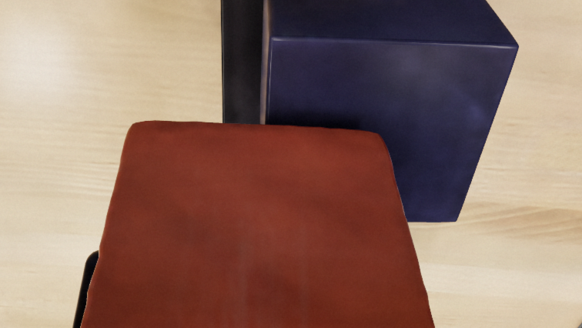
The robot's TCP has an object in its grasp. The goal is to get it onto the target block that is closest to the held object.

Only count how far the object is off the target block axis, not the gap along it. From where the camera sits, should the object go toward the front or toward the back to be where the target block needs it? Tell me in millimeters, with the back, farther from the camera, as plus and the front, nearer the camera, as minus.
-11.1 mm
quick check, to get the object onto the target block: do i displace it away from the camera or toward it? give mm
toward the camera, 11.1 mm
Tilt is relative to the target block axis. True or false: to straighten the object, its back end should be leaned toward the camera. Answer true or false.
true
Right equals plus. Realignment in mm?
29.2 mm
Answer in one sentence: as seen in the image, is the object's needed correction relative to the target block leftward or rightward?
Its needed correction is rightward.
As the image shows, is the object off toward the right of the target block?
No
